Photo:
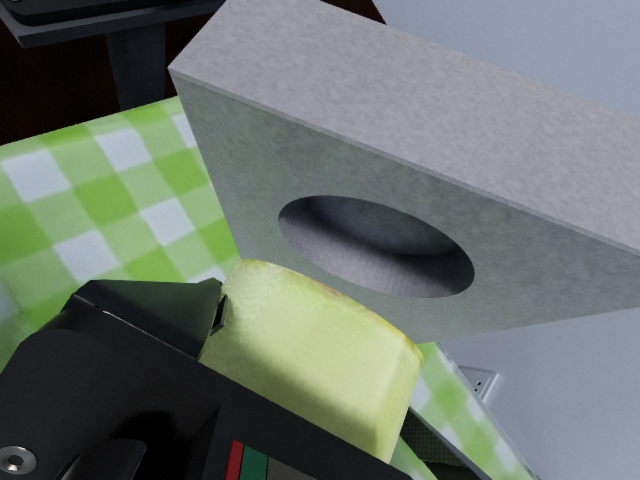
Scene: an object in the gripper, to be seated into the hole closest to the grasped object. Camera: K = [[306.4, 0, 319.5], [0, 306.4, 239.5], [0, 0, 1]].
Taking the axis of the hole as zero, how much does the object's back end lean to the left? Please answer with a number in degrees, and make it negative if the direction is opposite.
6
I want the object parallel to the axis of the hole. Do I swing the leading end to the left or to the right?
left
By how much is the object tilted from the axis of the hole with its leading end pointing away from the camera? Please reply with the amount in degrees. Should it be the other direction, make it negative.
1
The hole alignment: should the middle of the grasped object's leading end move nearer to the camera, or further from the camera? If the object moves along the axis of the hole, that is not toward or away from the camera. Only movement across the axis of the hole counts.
nearer
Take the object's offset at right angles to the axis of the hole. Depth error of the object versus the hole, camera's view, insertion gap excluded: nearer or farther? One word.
farther
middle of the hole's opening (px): (367, 256)
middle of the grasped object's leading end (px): (324, 315)
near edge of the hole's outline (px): (389, 206)
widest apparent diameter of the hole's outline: 205 px
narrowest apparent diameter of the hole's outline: 84 px
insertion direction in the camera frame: [0.36, -0.85, 0.39]
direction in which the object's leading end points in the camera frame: [0.46, -0.80, 0.39]
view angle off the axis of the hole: 67°
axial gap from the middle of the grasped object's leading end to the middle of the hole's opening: 30.4 mm
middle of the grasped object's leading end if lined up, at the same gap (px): (345, 321)
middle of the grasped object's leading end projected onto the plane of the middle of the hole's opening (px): (347, 252)
